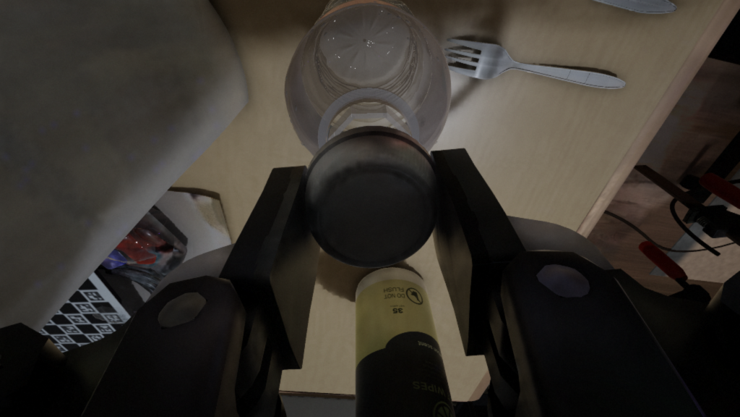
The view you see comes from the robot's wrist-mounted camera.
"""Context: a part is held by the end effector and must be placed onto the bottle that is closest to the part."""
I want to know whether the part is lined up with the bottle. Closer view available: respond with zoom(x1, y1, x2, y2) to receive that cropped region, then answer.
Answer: zoom(270, 40, 500, 270)
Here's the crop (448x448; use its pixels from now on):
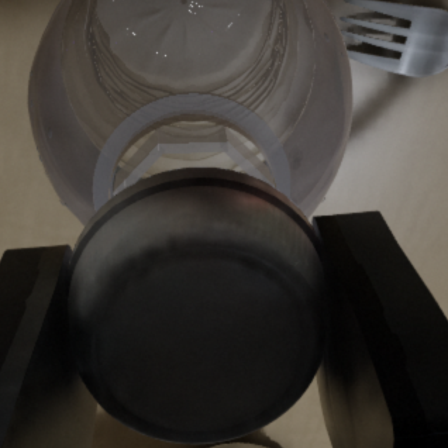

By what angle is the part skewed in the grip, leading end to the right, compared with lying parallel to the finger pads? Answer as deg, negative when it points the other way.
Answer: -1

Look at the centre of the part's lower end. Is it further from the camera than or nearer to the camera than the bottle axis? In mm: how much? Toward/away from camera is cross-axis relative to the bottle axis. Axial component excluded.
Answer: 2.3 mm nearer

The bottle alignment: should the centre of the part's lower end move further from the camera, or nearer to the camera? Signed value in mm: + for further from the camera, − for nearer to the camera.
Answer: 2.3

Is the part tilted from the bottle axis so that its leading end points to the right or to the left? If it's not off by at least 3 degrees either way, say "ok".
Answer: ok

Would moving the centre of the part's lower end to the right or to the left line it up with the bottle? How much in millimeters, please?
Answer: 0.3 mm right

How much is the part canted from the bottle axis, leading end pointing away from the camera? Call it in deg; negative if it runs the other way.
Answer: 2

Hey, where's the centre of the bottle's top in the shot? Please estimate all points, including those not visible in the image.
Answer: [194, 220]

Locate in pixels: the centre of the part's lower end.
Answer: [196, 294]

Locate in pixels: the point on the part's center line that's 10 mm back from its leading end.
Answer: [200, 343]

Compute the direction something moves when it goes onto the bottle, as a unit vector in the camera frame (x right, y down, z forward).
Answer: [-0.03, -0.57, 0.82]

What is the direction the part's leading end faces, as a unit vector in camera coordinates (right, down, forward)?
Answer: [-0.04, -0.54, 0.84]

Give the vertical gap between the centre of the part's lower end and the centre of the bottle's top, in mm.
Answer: 24.4

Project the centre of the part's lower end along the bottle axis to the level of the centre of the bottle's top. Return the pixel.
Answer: [191, 205]
